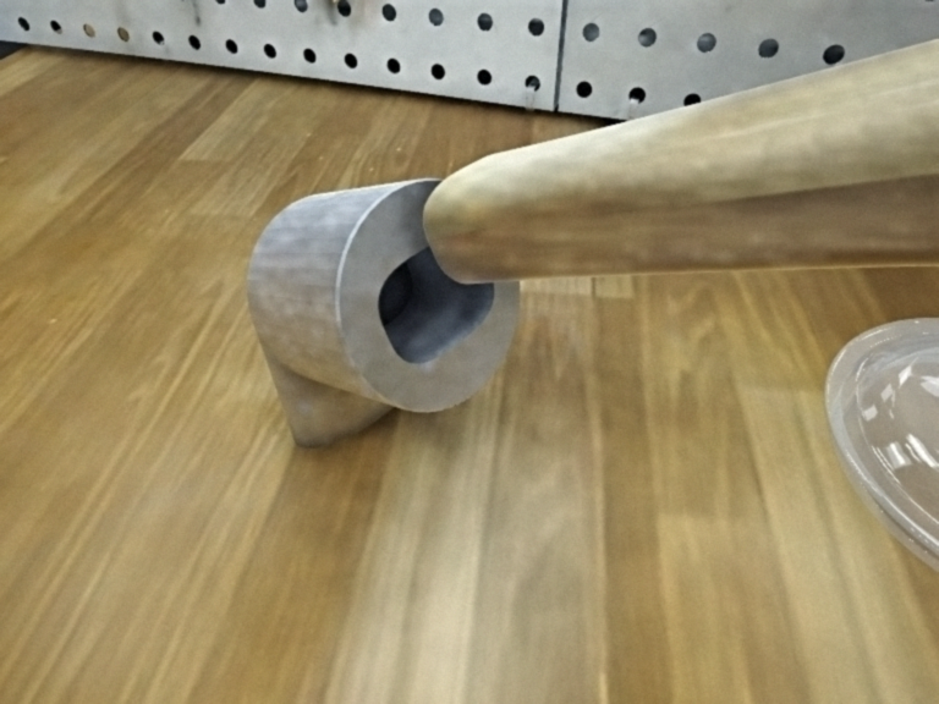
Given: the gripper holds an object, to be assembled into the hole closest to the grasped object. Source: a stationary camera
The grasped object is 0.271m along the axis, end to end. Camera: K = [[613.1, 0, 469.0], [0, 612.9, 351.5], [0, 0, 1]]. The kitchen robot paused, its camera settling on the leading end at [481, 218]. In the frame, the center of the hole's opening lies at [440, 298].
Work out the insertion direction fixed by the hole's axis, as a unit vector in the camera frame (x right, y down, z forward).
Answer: [-0.66, -0.12, 0.74]
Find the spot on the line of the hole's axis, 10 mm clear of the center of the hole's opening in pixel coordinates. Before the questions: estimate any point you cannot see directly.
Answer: [475, 301]
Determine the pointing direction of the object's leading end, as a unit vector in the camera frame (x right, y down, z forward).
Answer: [-0.61, -0.08, 0.79]
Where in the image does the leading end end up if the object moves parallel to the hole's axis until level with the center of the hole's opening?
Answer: [451, 220]
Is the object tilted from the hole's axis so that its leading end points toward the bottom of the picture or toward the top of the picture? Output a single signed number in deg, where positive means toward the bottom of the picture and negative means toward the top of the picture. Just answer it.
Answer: +2.8
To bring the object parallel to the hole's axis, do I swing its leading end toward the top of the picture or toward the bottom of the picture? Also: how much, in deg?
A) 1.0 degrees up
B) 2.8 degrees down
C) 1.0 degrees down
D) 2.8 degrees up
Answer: D
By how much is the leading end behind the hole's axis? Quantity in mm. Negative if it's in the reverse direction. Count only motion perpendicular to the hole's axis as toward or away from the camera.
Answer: +2.4
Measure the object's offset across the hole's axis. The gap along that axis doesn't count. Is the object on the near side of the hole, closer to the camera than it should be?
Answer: No
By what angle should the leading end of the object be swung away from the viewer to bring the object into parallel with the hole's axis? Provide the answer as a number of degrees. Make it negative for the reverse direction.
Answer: -3.4
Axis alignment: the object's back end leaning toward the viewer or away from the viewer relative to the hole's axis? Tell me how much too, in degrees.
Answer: toward, 3.4 degrees
